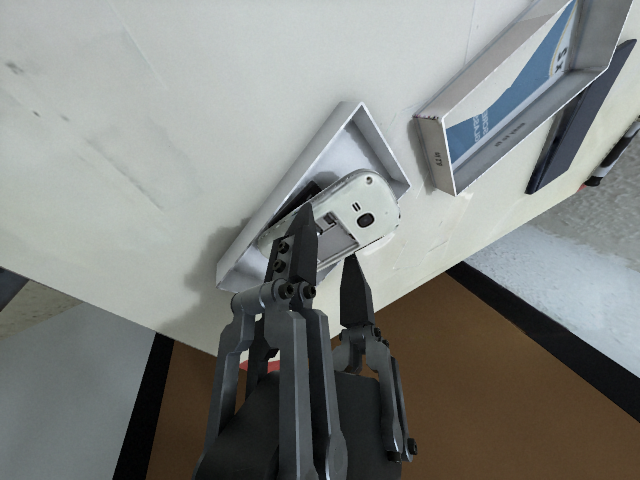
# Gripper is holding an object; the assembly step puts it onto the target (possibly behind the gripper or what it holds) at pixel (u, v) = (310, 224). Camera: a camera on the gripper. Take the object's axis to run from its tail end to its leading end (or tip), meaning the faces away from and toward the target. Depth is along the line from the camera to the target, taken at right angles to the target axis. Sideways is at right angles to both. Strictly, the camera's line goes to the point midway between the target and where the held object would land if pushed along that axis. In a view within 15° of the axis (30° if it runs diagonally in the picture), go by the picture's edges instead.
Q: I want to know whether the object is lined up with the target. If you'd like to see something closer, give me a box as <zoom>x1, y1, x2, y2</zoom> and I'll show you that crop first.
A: <zoom>240, 130, 440, 330</zoom>
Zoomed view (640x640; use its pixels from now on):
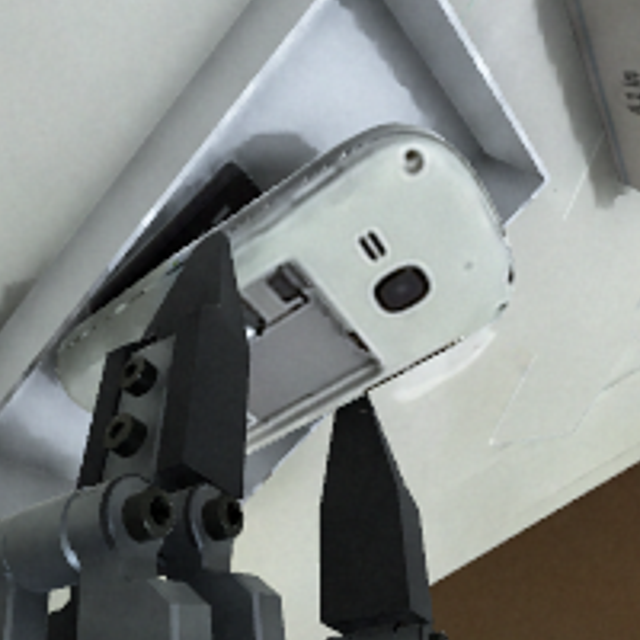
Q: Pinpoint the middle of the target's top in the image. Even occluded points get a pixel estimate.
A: (227, 302)
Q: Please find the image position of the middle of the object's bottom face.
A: (279, 307)
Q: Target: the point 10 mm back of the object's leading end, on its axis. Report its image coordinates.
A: (286, 335)
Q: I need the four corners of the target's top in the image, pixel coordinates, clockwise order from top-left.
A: (86, 317), (244, 165), (346, 289), (213, 409)
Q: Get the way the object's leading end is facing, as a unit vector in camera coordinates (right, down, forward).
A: [-0.14, -0.69, 0.71]
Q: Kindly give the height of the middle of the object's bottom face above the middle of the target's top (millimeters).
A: 18
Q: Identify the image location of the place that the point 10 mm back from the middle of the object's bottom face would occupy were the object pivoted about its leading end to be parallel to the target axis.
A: (296, 329)
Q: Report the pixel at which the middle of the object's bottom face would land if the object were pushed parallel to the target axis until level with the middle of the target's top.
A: (252, 273)
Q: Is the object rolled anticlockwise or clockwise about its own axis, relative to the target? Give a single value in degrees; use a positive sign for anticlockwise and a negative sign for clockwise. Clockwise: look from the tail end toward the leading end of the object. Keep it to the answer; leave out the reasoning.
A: -0.4
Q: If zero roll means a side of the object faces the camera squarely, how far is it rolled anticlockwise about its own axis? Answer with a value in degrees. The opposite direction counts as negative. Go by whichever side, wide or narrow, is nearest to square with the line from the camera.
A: 22.4
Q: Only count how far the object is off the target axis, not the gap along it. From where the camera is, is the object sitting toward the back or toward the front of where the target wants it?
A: front
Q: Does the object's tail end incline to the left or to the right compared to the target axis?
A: left
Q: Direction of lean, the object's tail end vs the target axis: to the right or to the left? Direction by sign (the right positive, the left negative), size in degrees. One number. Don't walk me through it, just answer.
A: -15.7
